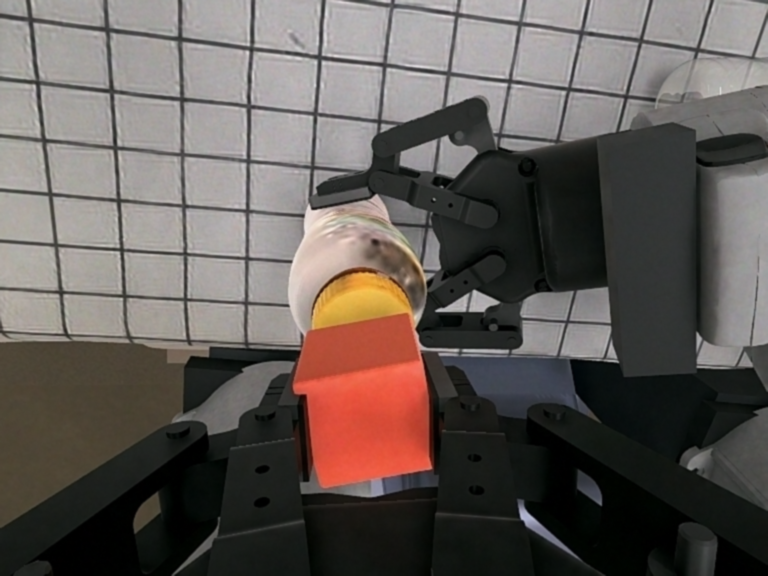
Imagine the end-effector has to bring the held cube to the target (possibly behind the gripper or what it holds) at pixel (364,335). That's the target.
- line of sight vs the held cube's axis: 29°
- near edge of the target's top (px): [357, 287]

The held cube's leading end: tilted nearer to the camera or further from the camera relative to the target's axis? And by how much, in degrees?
further, 1°

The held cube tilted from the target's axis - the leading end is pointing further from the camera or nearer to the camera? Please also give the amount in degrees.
further, 1°
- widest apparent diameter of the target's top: 102 px
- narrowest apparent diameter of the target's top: 91 px
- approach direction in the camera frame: [-0.10, -0.34, 0.93]
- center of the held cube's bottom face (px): [367, 366]
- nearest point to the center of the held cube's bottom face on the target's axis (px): [367, 353]

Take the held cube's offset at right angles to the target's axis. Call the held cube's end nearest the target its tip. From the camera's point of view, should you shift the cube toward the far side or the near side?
The near side
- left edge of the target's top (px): [313, 342]
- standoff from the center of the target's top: 14.2 mm
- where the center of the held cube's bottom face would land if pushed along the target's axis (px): [364, 347]
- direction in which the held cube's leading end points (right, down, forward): [-0.05, -0.33, 0.94]

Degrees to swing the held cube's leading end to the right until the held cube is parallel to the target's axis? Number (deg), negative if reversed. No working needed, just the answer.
-3

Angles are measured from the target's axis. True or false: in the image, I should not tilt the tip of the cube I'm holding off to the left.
False
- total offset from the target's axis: 5.2 mm
